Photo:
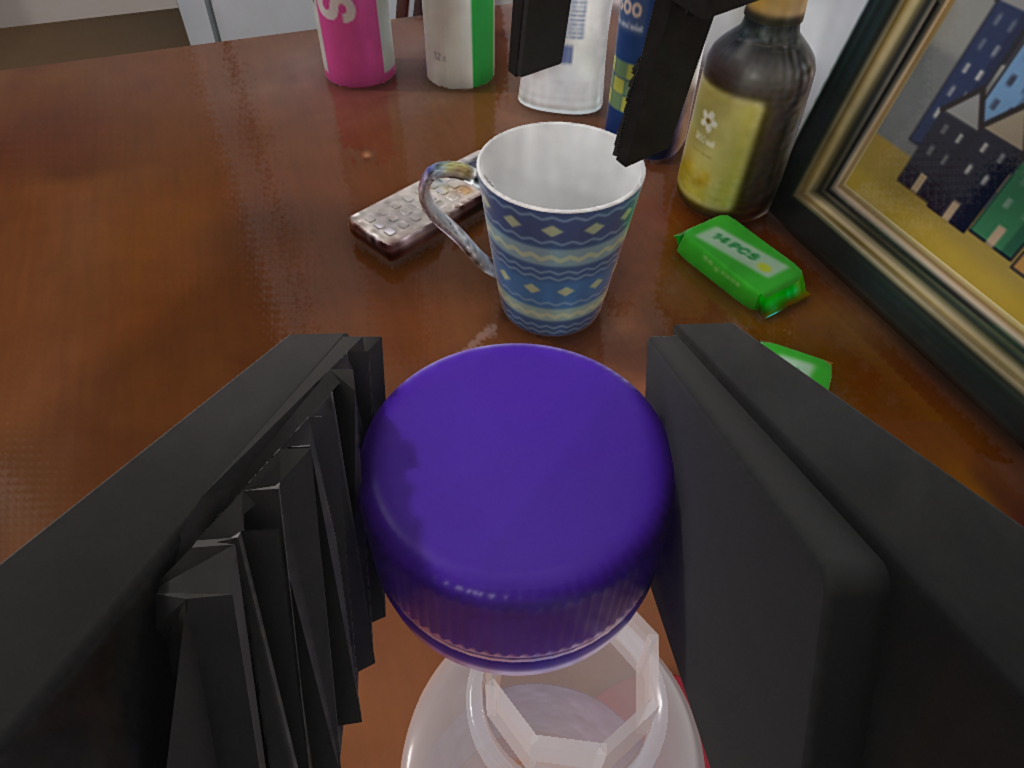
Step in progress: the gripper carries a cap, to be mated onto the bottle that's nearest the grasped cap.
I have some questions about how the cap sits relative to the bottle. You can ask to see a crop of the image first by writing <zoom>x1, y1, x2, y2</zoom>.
<zoom>280, 248, 800, 768</zoom>
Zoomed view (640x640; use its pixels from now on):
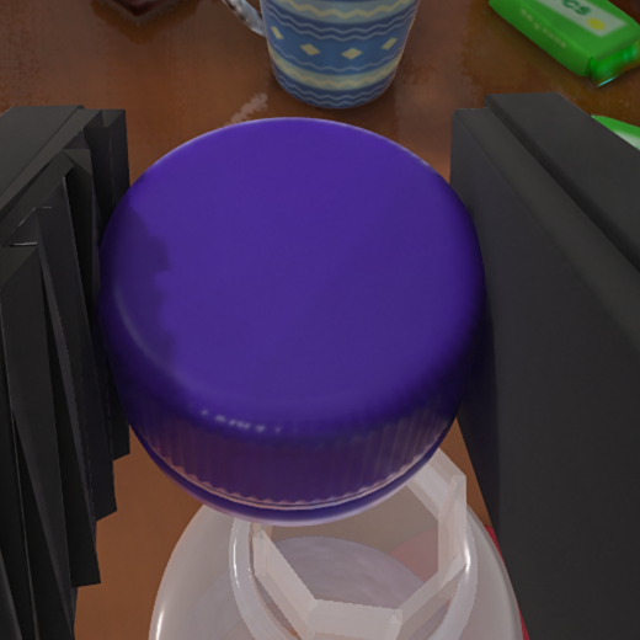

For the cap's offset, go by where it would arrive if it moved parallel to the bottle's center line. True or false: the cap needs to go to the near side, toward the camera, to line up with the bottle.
True

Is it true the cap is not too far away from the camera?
No

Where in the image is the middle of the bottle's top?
(362, 505)

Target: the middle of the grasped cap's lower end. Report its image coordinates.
(290, 358)

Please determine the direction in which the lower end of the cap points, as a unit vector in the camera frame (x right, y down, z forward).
[0.00, 0.67, 0.75]

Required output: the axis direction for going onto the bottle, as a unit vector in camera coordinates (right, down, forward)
[-0.01, 0.67, 0.75]

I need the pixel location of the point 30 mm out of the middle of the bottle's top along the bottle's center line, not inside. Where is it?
(390, 371)

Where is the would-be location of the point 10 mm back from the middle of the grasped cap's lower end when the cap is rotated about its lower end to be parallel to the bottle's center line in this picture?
(292, 295)

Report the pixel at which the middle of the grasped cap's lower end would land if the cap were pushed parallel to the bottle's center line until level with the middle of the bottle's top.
(286, 484)

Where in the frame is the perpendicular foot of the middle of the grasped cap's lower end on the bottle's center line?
(387, 382)
